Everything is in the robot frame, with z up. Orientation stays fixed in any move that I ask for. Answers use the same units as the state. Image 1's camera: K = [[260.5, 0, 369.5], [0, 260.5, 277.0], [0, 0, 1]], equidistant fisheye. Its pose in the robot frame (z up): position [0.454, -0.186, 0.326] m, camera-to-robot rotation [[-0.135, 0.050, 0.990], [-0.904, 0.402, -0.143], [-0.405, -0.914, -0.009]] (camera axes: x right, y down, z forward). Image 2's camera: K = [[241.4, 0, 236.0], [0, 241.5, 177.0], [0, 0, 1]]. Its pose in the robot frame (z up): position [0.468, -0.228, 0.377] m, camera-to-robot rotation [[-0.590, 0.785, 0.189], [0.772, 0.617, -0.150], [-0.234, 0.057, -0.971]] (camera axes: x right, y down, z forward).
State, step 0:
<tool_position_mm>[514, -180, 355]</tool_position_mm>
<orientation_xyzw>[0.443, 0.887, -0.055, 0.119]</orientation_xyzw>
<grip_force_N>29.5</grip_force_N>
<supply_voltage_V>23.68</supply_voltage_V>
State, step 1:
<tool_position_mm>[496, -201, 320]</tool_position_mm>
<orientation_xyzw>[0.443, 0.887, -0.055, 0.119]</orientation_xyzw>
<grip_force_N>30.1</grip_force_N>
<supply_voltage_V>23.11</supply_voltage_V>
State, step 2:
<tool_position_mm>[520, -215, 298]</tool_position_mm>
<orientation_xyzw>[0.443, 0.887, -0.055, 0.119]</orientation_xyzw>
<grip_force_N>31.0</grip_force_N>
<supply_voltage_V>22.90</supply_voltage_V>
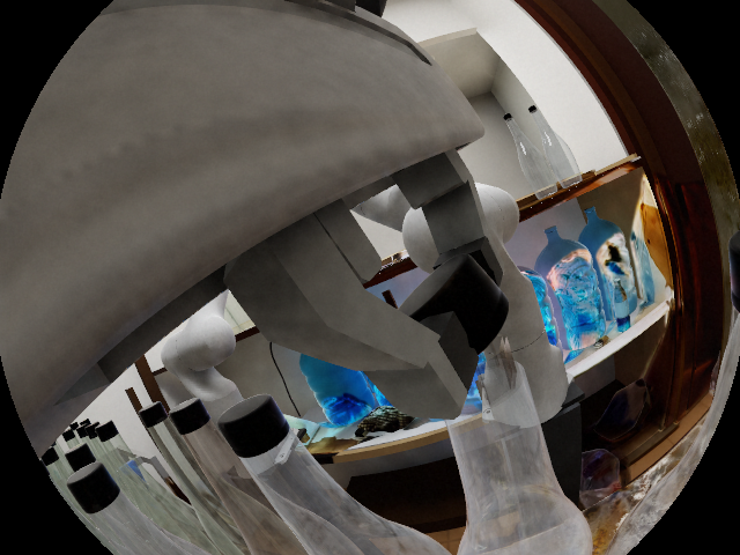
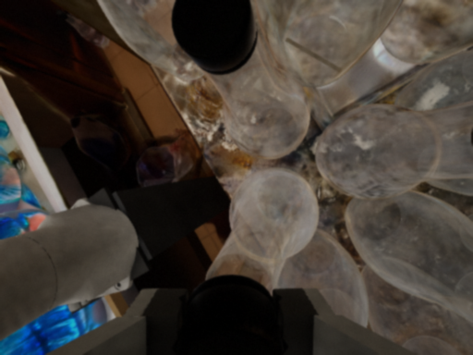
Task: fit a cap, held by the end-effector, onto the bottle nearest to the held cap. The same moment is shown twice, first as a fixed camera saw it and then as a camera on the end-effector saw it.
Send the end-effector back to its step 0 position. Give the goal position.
[514, -180, 355]
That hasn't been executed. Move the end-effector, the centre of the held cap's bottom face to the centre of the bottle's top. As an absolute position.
[523, -215, 291]
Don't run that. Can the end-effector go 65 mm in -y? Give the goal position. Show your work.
Now at [520, -215, 298]
Move by [0, -65, 0]
x: 520 + 0 = 520
y: -215 - 65 = -280
z: 298 + 0 = 298
Answer: [520, -280, 298]
